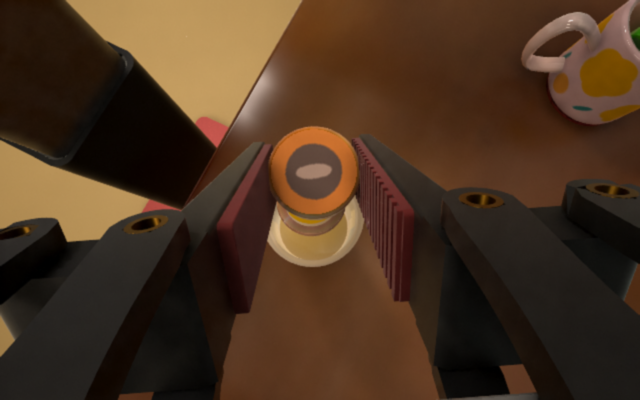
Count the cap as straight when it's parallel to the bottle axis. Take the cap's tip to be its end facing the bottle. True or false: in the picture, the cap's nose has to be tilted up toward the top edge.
False
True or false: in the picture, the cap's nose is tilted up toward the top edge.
True
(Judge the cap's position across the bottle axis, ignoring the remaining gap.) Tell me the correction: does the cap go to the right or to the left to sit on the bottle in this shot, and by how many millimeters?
To the left, 1.7 millimeters
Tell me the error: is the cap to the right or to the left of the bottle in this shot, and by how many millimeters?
To the right, 1.7 millimeters
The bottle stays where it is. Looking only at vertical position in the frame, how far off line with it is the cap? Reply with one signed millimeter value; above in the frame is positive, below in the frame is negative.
+2.3 mm
